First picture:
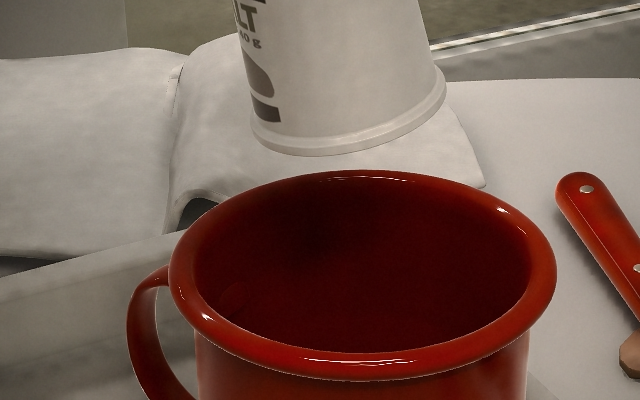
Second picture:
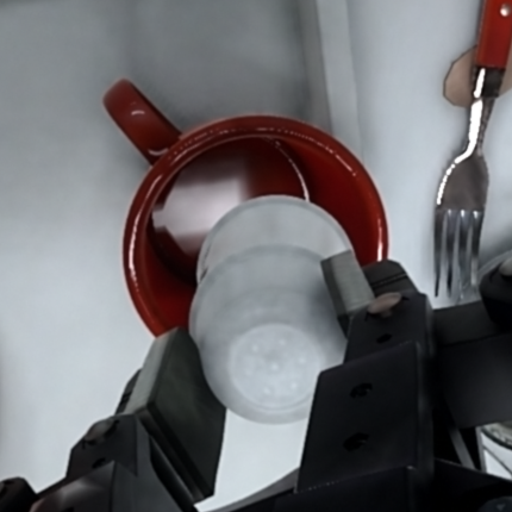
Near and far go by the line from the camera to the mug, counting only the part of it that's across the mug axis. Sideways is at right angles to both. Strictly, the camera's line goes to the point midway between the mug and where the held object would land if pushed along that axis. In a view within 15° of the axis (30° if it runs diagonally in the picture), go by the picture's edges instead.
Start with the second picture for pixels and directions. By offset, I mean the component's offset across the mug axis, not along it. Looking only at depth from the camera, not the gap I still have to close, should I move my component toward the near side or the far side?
Toward the far side.
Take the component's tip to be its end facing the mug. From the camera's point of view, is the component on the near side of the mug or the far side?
The near side.
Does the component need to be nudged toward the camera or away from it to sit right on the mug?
Away from it
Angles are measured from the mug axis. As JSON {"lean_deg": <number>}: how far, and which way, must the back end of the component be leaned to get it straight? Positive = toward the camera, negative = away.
{"lean_deg": -7}
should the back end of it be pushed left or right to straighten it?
right
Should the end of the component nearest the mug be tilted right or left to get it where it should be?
left
